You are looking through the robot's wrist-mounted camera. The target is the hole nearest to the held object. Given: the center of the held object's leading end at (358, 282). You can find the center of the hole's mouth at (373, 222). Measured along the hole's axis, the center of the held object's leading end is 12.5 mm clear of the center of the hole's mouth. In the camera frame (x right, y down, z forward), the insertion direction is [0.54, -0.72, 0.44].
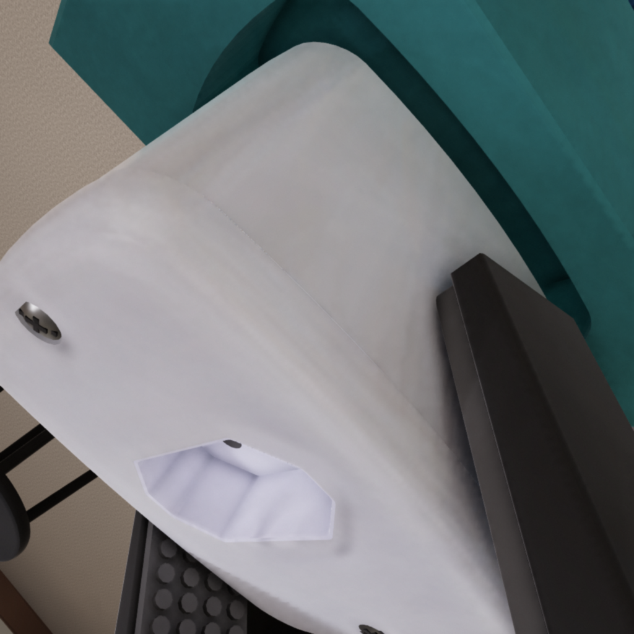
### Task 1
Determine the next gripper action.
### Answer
Tilt the held object's rear end 3 degrees to the left and 15 degrees away from the viewer, pivoting on its leading end. Move the held object 4.6 mm to the left and 0.5 mm toward the viewer. Then slide it straight in.
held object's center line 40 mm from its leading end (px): (252, 454)
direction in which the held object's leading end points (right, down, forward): [0.42, -0.64, 0.65]
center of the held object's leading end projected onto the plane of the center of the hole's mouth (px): (391, 238)
